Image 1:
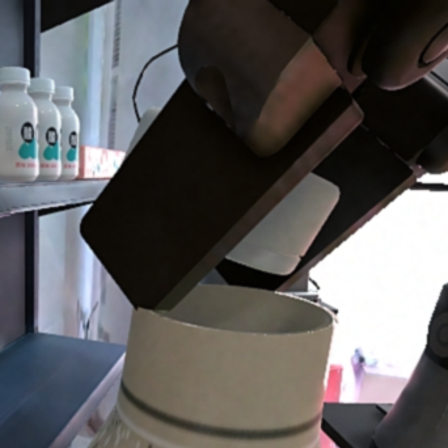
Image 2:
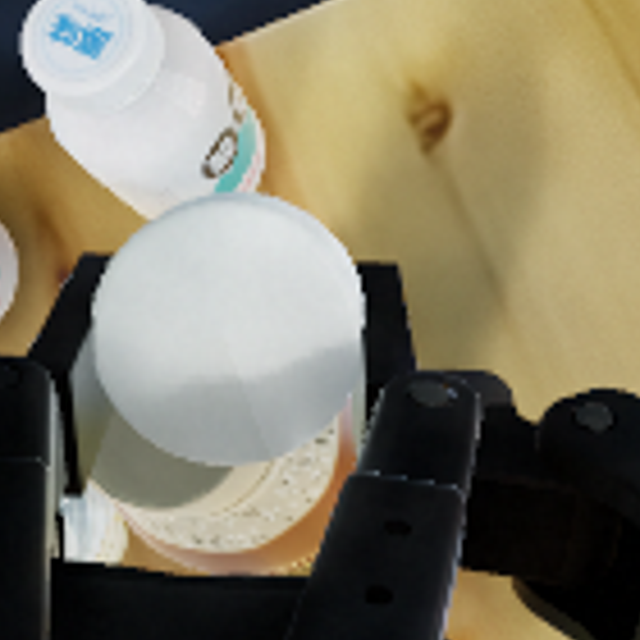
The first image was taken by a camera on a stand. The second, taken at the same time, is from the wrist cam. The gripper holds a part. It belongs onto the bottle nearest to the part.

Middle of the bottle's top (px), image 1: (230, 305)
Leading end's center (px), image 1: (199, 228)
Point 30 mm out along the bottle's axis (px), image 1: (265, 100)
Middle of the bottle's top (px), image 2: (157, 417)
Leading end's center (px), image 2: (236, 318)
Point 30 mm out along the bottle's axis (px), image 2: (89, 401)
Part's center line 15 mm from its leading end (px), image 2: (225, 337)
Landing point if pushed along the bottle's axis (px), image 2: (250, 327)
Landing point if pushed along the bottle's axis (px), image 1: (193, 278)
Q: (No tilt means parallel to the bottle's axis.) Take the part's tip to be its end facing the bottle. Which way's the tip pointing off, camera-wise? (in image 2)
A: Away from the camera.
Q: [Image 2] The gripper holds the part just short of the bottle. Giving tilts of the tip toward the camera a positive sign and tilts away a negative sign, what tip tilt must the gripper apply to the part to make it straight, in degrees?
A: +15°
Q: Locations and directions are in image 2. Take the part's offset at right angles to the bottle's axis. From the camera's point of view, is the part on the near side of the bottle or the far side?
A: The near side.
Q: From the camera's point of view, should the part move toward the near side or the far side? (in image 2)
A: Toward the far side.
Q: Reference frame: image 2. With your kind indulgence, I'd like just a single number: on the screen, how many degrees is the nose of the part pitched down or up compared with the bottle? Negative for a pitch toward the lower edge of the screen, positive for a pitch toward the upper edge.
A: +16°
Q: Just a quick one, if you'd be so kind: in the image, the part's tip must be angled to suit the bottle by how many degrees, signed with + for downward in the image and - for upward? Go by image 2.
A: +16°
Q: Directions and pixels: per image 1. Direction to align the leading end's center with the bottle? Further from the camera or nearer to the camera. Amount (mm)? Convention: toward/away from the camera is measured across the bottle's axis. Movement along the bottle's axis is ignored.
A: Nearer, 20.0 mm
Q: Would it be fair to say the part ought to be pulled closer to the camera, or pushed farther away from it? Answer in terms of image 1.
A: pulled
